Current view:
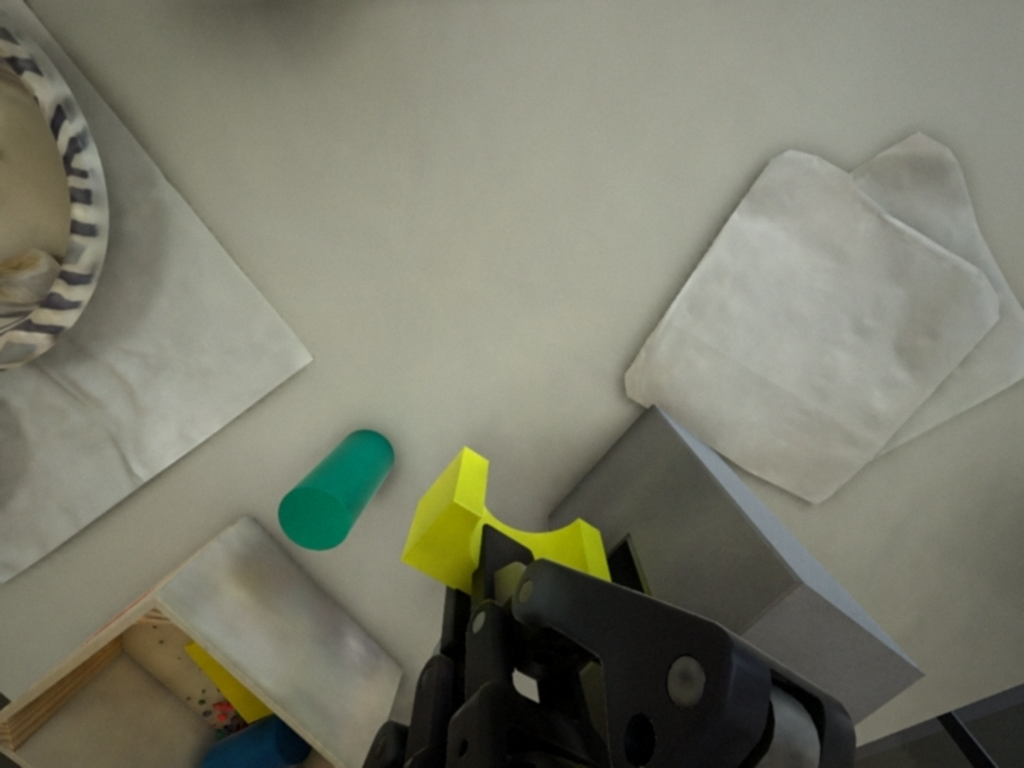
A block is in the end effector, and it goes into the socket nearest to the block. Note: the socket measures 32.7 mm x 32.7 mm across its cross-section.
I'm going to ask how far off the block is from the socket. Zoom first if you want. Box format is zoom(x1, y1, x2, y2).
zoom(380, 420, 710, 750)
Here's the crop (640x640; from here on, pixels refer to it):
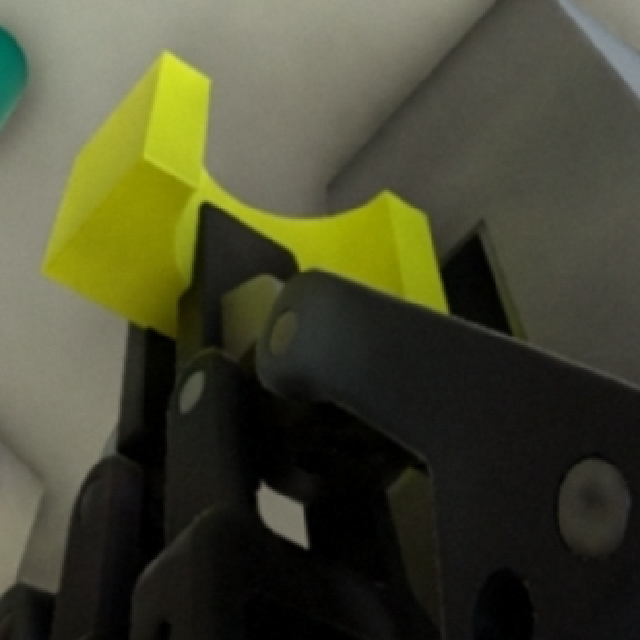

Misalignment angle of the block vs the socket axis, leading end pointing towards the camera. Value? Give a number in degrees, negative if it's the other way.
-5

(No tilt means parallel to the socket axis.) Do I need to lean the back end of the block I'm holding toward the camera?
No.

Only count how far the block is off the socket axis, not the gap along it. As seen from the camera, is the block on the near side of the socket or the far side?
far

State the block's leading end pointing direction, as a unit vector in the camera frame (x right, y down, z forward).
[0.80, 0.55, 0.23]

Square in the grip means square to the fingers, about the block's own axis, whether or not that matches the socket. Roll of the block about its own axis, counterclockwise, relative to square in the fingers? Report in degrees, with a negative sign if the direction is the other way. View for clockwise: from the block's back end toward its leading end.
-7

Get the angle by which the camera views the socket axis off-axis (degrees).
59°

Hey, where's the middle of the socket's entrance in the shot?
(434, 351)

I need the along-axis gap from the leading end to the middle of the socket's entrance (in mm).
6.7 mm

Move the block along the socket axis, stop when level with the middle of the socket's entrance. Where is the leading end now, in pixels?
(413, 338)

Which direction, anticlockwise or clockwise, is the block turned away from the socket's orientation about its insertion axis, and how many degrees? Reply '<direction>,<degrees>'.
clockwise,5

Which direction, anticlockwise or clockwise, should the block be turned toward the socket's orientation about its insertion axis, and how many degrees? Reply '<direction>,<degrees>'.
anticlockwise,5

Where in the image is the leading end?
(385, 318)
